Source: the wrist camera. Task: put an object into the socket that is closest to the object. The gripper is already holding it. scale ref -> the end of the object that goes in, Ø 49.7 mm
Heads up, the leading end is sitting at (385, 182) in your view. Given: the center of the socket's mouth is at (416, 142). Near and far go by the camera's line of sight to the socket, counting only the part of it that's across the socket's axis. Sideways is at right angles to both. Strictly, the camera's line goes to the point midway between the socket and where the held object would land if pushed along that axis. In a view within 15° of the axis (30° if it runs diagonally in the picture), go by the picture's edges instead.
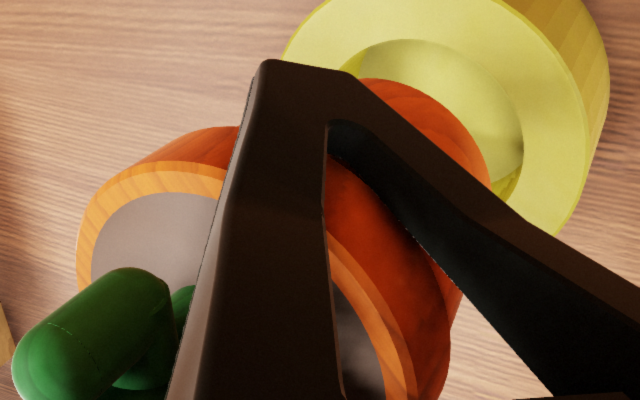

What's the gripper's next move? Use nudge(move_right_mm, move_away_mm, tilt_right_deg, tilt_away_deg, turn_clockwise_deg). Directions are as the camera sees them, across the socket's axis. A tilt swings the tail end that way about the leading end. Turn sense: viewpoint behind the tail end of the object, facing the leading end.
nudge(0.0, 6.6, 4, 0, 0)
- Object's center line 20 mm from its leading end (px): (339, 229)
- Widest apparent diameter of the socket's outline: 213 px
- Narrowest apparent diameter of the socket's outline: 183 px
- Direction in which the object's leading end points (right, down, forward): [0.47, -0.44, 0.76]
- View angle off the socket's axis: 32°
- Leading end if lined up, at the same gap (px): (369, 203)
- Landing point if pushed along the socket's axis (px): (431, 123)
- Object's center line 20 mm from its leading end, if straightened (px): (345, 233)
